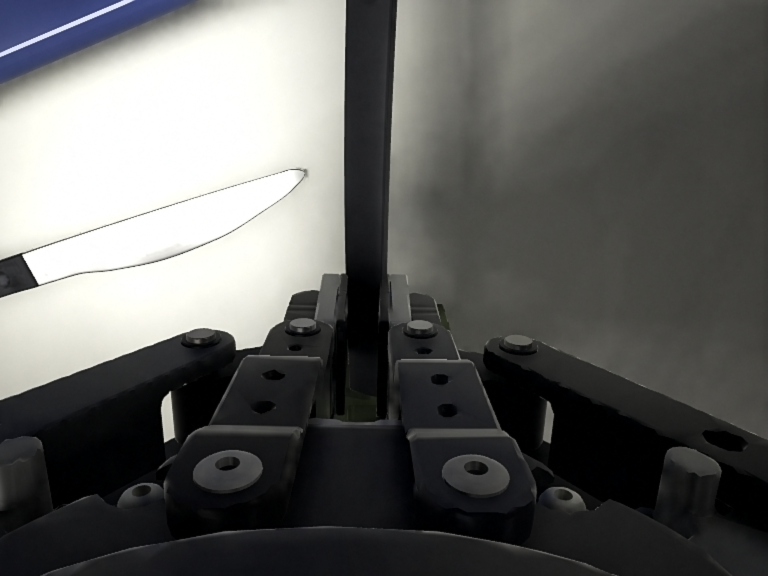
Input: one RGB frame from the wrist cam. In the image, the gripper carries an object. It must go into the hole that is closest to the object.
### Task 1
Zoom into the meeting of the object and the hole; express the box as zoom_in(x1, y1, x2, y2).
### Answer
zoom_in(240, 270, 440, 470)
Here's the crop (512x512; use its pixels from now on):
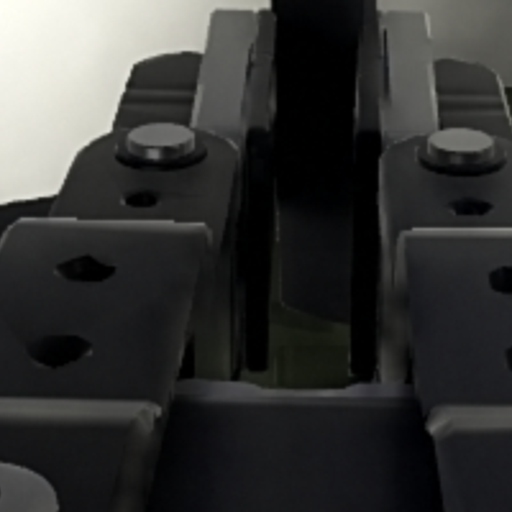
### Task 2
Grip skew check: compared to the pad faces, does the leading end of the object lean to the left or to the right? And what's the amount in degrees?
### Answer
0°
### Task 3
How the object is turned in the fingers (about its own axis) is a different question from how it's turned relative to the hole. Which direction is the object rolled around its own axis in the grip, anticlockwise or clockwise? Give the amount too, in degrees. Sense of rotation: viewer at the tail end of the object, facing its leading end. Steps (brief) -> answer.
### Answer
Across its leading end, its midline runs from [284, 306] to [367, 329]
Square in the fingers, that would run from [278, 317] to [371, 318]
So it's rolled about 26° clockwise
Final answer: 26° clockwise
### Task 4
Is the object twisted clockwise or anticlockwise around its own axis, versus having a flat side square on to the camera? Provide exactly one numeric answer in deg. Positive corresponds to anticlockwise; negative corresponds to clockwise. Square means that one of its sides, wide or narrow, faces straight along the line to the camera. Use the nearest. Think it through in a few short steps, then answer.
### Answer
Across its leading end, its midline runs from [284, 306] to [367, 329]
Square to the camera, that would run from [278, 317] to [371, 318]
So it's rolled about 26° clockwise
Final answer: -26
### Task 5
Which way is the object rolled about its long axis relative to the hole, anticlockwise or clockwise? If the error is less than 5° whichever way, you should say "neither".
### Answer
Clockwise
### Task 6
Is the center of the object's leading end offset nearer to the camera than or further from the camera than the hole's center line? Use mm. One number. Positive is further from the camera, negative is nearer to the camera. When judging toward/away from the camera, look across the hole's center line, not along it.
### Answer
7.2
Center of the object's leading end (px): [325, 317]
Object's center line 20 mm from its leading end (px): [328, 148]
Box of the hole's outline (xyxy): [274, 344, 417, 391]
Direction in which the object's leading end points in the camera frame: [-0.03, 0.93, 0.36]
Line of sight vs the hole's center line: 58°
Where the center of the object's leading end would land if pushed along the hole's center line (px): [324, 331]
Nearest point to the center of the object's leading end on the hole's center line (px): [345, 354]
